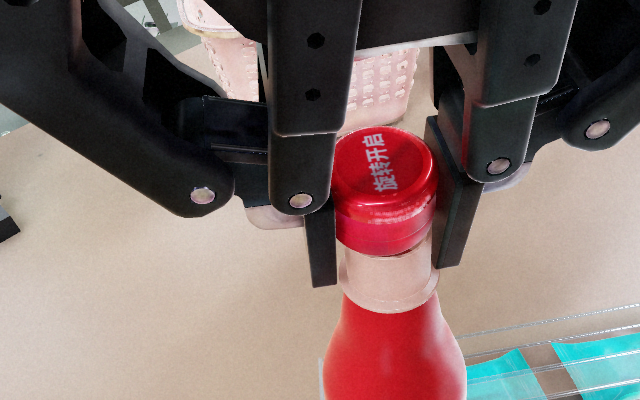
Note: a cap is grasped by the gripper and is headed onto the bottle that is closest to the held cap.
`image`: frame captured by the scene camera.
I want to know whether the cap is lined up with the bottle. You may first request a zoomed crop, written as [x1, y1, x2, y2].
[310, 140, 510, 340]
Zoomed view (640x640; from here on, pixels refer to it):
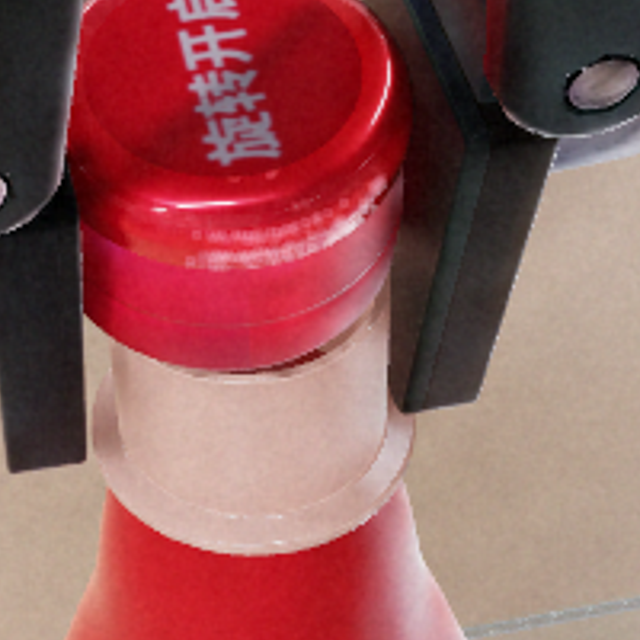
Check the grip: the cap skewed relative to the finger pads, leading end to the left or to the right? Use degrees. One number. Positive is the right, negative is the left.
1
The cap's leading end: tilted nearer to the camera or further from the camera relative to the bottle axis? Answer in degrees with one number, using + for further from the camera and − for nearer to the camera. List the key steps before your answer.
If it were straight, the cap would be seen about 48° from end-on
It's seen about 37° from end-on
Its upper end leans 48 - 37 = 11° nearer to the camera, so its leading end points further from the camera
So: 11
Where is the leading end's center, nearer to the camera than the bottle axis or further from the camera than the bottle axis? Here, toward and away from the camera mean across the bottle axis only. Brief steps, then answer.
Leading end at (219, 228), bottle at (244, 275)
Gap along the axis ≈ 3.7 mm
Pushed straight on, it lands at (221, 261)
Its miss has a component of 14.7 px further from the camera
Scale that way ≈ 8.34 px/mm
Offset = 14.7 / 8.34 = 1.8 mm
So: further
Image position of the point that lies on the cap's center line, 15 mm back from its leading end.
(220, 107)
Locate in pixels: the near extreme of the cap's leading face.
(223, 375)
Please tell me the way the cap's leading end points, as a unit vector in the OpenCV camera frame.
[0.09, 0.62, 0.78]
